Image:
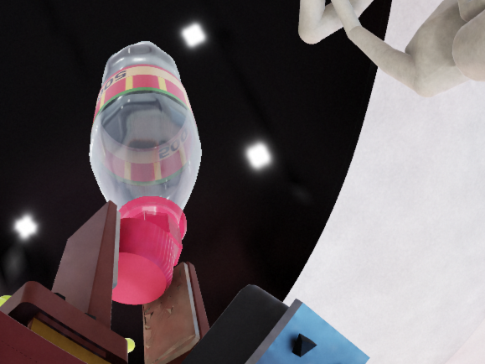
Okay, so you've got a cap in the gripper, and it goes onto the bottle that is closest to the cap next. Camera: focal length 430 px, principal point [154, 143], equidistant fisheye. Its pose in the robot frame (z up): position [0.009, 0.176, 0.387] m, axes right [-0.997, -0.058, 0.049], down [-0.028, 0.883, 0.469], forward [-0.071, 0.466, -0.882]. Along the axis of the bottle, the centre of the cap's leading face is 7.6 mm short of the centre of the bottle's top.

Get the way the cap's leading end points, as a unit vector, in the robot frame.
[-0.16, -0.04, -0.99]
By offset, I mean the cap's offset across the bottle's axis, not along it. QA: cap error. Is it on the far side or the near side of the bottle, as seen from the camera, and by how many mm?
Near side, 9.5 mm
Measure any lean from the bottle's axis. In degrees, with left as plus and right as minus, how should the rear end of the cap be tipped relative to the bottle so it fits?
-10°
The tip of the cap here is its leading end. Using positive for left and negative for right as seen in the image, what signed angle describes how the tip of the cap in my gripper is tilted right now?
-10°
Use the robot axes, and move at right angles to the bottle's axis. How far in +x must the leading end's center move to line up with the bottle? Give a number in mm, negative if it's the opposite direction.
-7.3
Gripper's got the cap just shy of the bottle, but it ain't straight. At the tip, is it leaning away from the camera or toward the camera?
Toward
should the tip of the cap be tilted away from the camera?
yes
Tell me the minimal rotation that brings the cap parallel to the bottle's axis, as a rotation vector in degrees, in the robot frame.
[2, -9, 0]
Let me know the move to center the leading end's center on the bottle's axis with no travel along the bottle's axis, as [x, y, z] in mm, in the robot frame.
[-7.3, 9.0, 0.0]
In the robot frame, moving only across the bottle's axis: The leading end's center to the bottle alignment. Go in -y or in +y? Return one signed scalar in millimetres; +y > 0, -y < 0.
9.0
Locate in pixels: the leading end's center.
[134, 248]
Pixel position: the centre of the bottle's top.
[151, 252]
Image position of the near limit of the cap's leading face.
[132, 217]
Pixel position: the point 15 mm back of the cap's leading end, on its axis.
[127, 278]
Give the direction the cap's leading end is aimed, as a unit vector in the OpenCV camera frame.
[0.12, -0.49, 0.86]
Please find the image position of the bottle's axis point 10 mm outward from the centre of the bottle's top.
[152, 270]
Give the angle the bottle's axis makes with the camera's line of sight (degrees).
43°
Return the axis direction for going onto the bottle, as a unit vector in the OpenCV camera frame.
[-0.05, -0.47, 0.88]
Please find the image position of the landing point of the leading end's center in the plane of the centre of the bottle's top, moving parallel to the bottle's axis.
[134, 235]
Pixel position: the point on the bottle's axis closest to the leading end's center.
[152, 266]
